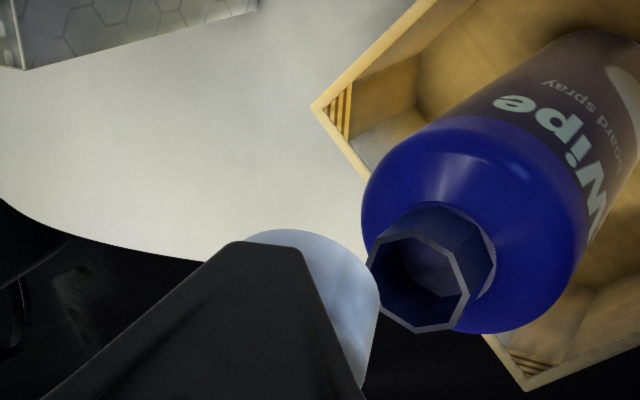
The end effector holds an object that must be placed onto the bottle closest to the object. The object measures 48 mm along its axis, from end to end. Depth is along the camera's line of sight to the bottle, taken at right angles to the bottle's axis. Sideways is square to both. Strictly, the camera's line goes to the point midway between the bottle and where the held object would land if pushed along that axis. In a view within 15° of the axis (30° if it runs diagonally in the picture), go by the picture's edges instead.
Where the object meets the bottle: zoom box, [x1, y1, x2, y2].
[200, 50, 550, 400]
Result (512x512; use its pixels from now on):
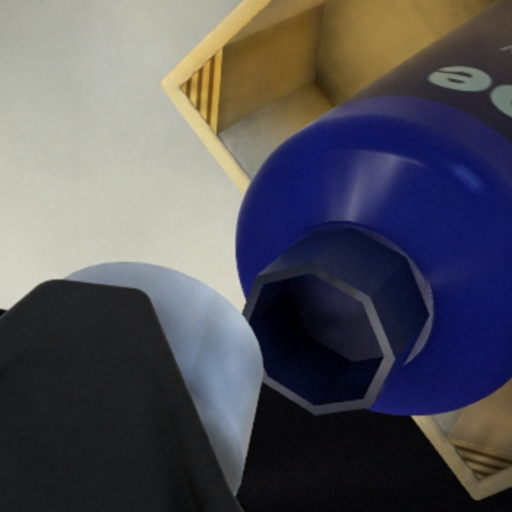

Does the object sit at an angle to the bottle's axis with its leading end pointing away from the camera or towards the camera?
away

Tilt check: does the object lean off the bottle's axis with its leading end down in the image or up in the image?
up

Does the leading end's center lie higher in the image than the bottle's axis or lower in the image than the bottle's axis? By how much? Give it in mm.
higher, 13.5 mm

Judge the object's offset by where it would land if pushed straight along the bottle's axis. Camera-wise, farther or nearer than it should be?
Farther

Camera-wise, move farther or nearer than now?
Nearer

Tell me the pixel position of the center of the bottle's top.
[312, 340]

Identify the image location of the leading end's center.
[146, 352]

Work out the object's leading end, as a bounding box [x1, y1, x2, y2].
[34, 259, 263, 435]

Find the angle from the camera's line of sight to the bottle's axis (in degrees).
38 degrees

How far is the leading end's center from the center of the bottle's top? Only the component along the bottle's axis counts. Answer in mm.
24.1 mm

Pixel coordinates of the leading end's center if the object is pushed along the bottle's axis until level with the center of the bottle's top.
[240, 275]

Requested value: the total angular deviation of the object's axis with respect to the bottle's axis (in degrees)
22 degrees
